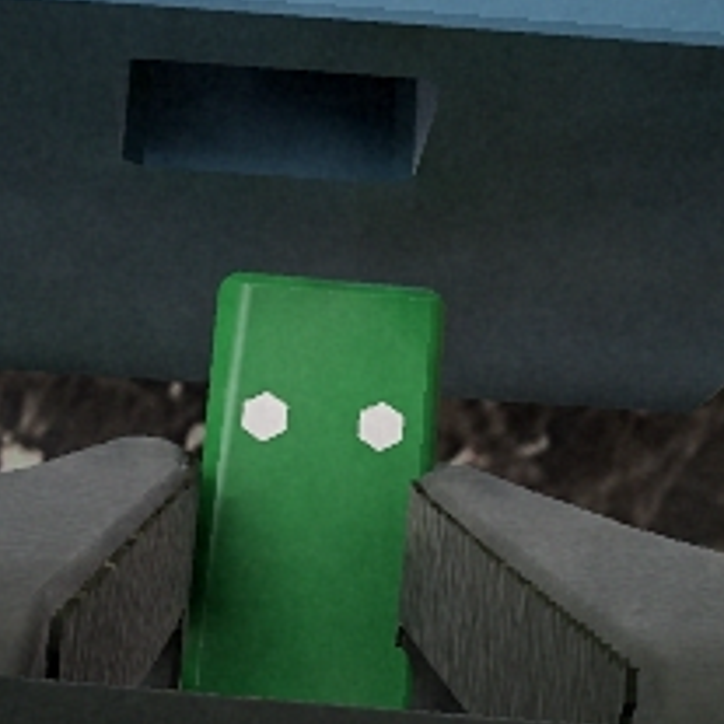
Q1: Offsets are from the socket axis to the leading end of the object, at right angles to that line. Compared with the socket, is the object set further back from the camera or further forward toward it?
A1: Further back

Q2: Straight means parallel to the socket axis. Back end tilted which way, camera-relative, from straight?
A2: Away from the camera.

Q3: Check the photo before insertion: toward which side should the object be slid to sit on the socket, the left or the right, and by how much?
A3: The left, 4.3 mm

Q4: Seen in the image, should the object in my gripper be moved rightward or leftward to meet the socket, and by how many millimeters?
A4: Leftward, 4.3 mm

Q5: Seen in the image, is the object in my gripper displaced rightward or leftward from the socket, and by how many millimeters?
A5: Rightward, 4.3 mm

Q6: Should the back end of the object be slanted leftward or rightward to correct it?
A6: It should be slanted rightward.

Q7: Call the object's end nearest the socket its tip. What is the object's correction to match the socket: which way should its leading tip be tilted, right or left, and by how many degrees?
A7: Left, 2 degrees

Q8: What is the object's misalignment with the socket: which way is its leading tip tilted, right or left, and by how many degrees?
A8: Right, 2 degrees
